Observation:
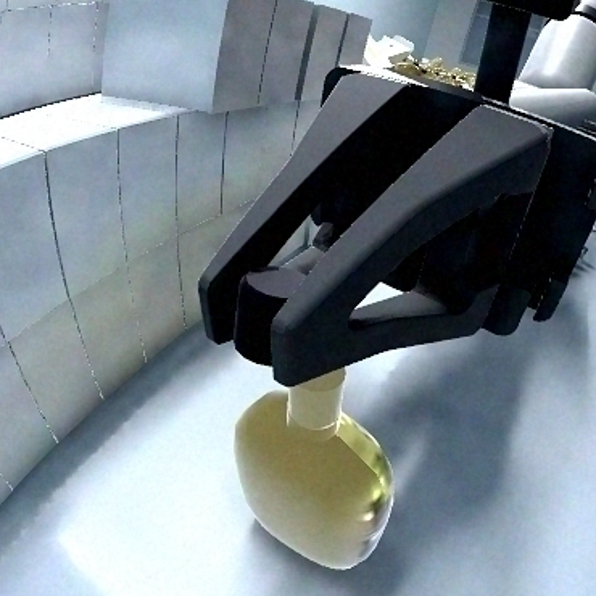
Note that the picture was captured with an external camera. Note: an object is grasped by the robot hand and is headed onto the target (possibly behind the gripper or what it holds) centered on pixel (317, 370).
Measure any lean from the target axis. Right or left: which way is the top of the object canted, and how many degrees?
Right, 6 degrees
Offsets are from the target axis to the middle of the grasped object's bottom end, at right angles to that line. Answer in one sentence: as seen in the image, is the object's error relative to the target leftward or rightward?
Its error is leftward.
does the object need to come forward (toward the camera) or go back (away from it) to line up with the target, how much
forward, 3 mm
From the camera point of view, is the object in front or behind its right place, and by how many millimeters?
Behind, 3 mm
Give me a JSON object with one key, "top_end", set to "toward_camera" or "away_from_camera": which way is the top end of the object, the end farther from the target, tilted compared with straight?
{"top_end": "away_from_camera"}
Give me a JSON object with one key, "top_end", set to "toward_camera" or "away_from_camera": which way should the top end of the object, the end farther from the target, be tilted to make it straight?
{"top_end": "toward_camera"}
